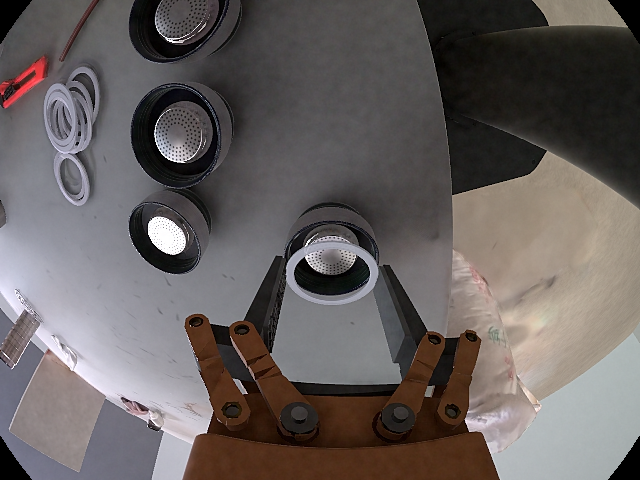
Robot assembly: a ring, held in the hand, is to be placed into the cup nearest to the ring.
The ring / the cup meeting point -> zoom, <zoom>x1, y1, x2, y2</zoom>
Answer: <zoom>250, 190, 400, 340</zoom>
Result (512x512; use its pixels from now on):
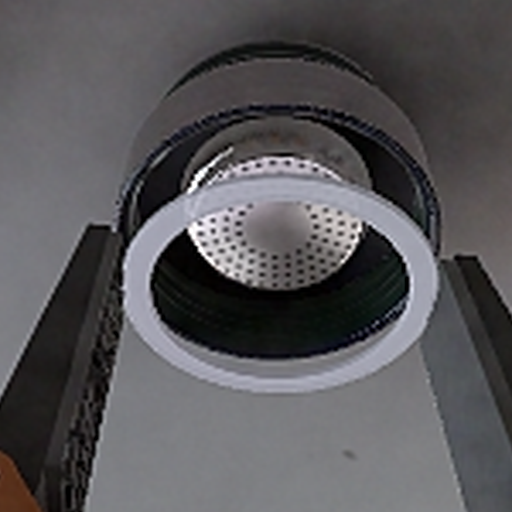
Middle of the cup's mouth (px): (278, 247)
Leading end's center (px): (280, 292)
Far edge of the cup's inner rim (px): (281, 356)
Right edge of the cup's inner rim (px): (434, 241)
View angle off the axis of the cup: 39 degrees
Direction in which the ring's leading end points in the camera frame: [0.03, -0.64, 0.77]
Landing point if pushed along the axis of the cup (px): (278, 229)
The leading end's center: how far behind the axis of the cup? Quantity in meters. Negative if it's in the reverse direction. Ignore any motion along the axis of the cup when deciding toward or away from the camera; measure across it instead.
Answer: -0.0047
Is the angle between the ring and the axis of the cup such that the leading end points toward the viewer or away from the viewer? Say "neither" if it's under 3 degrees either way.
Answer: Toward
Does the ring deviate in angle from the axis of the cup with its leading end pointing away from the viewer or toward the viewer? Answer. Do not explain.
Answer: Toward
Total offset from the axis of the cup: 0.0047 m
